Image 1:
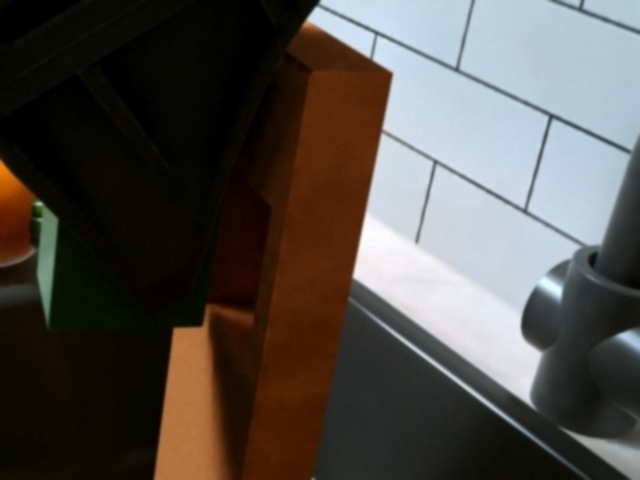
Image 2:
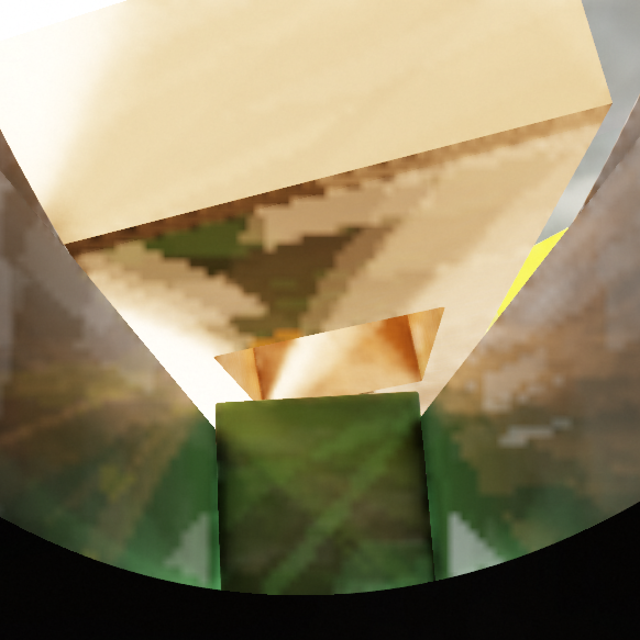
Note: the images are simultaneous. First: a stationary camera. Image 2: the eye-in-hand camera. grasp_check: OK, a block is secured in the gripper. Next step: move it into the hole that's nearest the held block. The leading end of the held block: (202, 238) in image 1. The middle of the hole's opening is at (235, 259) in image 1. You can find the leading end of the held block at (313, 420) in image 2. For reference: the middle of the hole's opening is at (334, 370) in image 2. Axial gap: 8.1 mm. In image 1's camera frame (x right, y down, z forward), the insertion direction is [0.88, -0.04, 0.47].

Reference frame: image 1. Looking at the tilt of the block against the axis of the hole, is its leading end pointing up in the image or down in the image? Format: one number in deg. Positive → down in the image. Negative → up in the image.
3
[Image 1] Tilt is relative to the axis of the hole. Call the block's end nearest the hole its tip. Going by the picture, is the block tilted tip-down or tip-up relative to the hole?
tip-down
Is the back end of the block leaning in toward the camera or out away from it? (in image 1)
away
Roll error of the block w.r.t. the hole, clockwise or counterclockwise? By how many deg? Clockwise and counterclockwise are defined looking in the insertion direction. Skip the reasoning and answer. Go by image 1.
Clockwise, 6°
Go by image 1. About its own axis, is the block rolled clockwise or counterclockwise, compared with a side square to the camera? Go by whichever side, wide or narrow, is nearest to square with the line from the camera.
Clockwise
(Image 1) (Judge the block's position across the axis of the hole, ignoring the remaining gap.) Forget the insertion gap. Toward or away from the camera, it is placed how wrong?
Too far away from the camera
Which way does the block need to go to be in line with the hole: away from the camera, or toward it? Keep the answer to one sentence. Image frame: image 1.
It needs to go toward the camera.
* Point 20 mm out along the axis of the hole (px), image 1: (162, 263)
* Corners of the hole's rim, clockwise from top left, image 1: (224, 160), (272, 207), (247, 360), (204, 304)
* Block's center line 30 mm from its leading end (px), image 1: (83, 237)
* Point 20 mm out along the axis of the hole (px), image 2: (359, 494)
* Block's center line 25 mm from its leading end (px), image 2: (323, 588)
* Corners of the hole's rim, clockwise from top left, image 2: (212, 356), (445, 306), (421, 381), (263, 412)
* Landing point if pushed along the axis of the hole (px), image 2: (304, 370)
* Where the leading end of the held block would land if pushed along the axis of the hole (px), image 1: (231, 237)
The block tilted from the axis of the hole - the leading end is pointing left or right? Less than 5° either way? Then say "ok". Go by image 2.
Right
